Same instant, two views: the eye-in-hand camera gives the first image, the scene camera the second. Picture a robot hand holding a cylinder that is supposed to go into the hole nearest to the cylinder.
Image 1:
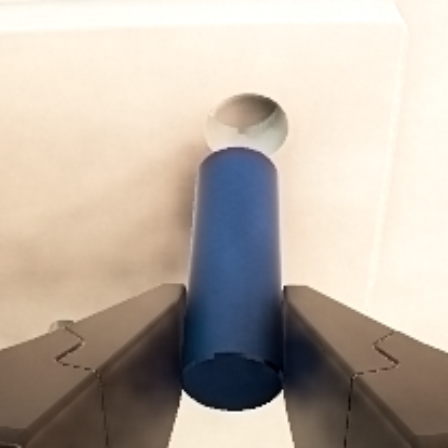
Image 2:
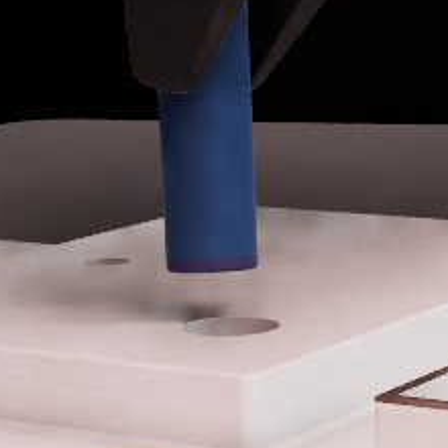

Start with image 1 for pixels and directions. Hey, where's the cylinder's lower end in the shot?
(237, 177)
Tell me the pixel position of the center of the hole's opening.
(246, 130)
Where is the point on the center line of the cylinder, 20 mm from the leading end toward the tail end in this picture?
(235, 250)
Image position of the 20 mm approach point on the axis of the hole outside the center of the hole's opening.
(255, 189)
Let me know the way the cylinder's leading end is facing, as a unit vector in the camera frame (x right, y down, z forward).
[0.02, -0.59, 0.80]
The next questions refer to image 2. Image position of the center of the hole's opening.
(230, 325)
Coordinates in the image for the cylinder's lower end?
(212, 269)
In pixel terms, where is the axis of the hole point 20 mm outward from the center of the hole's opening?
(227, 211)
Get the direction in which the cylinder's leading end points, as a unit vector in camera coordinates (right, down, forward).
[0.04, 1.00, 0.07]
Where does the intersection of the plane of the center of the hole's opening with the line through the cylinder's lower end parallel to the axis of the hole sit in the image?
(214, 320)
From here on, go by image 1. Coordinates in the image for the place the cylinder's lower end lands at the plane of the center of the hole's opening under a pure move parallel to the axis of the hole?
(234, 150)
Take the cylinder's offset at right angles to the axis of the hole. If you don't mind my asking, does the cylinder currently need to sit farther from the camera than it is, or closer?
closer
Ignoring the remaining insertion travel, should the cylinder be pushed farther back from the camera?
No.
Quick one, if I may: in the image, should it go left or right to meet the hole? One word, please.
right
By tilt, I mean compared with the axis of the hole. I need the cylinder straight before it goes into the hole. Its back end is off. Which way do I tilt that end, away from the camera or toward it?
Toward the camera.
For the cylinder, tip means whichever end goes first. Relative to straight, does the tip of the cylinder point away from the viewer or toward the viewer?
toward
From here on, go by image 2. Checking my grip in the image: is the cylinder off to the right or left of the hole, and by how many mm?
Left, 3 mm
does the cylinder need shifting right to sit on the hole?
yes
